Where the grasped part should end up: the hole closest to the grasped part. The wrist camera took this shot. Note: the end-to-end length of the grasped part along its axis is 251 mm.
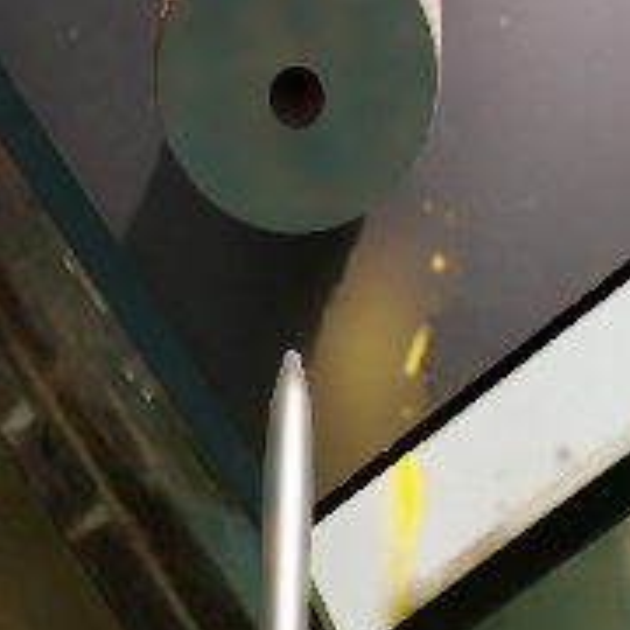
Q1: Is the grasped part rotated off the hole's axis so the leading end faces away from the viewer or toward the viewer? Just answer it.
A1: Toward

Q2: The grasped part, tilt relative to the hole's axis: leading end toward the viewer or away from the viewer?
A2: Toward
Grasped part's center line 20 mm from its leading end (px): (289, 549)
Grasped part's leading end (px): (291, 356)

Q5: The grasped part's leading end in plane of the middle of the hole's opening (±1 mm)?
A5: No
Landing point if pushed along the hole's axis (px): (296, 99)
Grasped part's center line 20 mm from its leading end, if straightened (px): (288, 533)
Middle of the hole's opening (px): (296, 98)
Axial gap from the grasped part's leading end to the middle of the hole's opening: 32.6 mm
